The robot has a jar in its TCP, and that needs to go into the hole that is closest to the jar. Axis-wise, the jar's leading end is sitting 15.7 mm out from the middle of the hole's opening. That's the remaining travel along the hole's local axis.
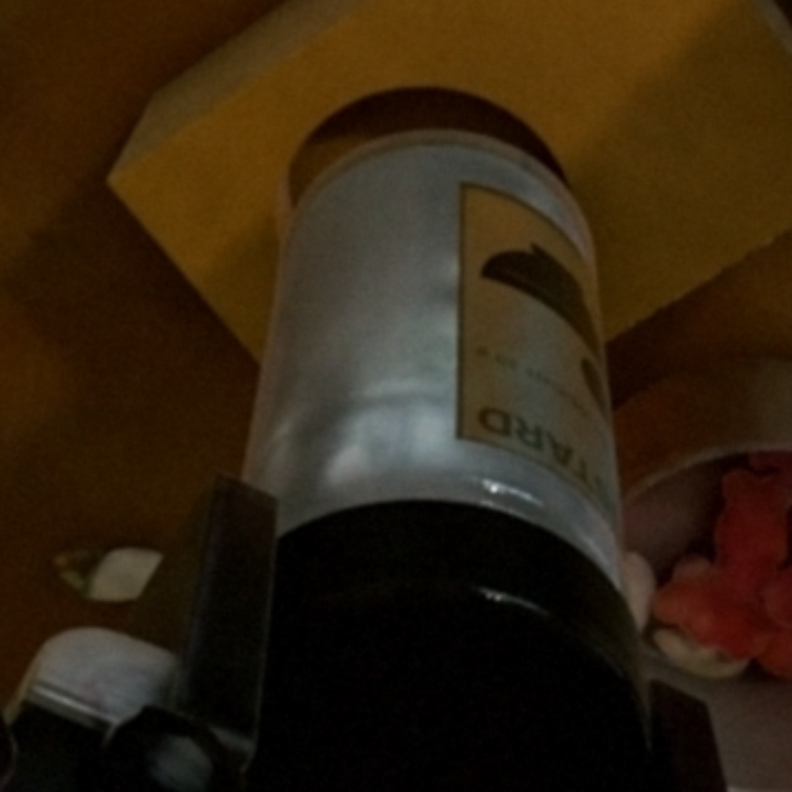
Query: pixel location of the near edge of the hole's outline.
[441, 86]
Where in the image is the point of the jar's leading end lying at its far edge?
[422, 383]
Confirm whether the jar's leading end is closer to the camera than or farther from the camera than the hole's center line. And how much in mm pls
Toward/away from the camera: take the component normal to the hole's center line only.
Closer, 2.5 mm
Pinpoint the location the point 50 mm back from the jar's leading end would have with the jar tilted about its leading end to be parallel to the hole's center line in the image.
[417, 450]
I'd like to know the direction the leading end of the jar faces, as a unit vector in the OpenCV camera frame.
[0.01, -0.46, 0.89]
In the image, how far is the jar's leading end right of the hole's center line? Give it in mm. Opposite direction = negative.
2.4
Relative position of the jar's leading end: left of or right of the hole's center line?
Right
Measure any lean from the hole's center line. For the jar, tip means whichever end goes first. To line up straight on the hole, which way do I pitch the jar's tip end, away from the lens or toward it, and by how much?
Away from the lens, 7°
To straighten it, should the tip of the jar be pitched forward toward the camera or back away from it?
The tip should be pitched back away from the camera.
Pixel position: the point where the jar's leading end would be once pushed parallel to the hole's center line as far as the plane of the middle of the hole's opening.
[443, 213]
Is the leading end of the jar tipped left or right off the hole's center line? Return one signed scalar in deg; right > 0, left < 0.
-2
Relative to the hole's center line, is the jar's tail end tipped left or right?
Right
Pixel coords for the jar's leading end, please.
[438, 259]
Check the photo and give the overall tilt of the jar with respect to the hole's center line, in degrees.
7°
